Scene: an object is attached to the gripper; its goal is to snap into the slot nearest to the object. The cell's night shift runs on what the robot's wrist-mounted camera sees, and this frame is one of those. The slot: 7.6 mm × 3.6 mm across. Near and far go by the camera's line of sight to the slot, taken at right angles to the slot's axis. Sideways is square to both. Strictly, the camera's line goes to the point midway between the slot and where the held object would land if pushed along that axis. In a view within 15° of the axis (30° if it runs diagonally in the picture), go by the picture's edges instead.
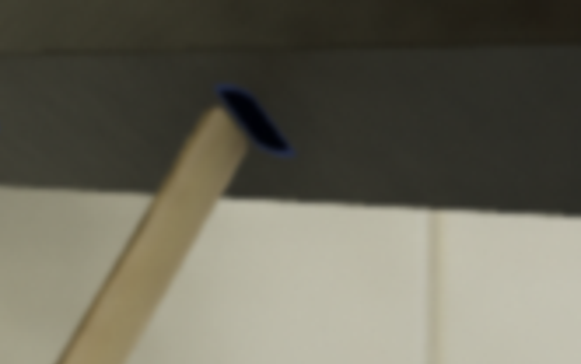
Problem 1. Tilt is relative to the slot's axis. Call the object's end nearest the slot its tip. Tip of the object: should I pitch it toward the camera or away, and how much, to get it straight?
Toward, 5°

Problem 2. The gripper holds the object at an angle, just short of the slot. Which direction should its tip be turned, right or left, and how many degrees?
Right, 3 degrees

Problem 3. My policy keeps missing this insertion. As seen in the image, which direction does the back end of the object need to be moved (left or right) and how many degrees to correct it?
Left, 3 degrees

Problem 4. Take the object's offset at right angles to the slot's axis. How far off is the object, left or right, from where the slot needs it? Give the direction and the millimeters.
2 mm left

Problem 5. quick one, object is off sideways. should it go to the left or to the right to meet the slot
to the right

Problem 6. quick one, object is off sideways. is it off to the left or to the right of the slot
to the left

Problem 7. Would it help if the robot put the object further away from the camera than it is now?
Yes

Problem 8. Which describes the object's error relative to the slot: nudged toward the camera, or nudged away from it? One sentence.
It's nudged toward the camera.

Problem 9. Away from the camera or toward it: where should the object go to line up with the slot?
Away from it
